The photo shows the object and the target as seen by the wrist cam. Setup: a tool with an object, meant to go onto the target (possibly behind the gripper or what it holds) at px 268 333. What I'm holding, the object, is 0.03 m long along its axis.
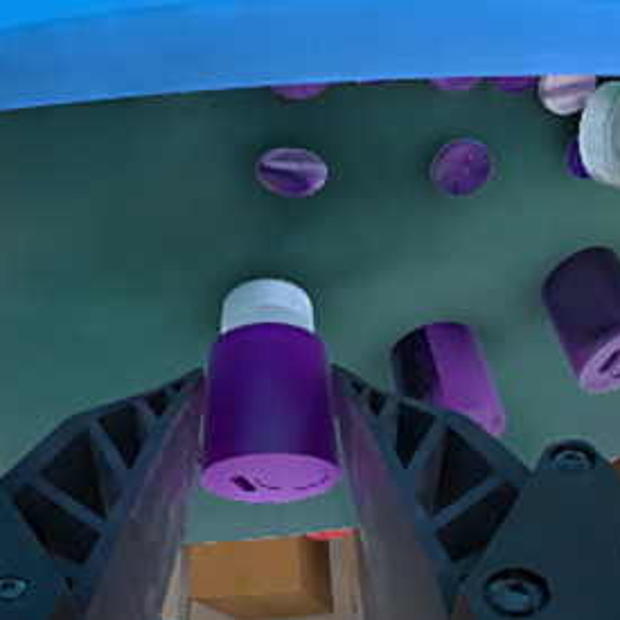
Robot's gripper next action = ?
Tilt the object's tail end 3.9 degrees closer to the camera, pivoting on its leading end. Move the object 5.1 mm farther from the camera. Then guide it straight on.
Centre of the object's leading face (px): (267, 357)
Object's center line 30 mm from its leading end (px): (270, 480)
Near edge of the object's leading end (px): (266, 321)
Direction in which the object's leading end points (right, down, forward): [-0.03, -0.61, 0.79]
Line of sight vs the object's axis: 56.0 degrees
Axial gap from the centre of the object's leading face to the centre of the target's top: 11.8 mm
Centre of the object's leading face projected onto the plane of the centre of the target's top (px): (266, 319)
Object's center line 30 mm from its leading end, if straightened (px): (270, 476)
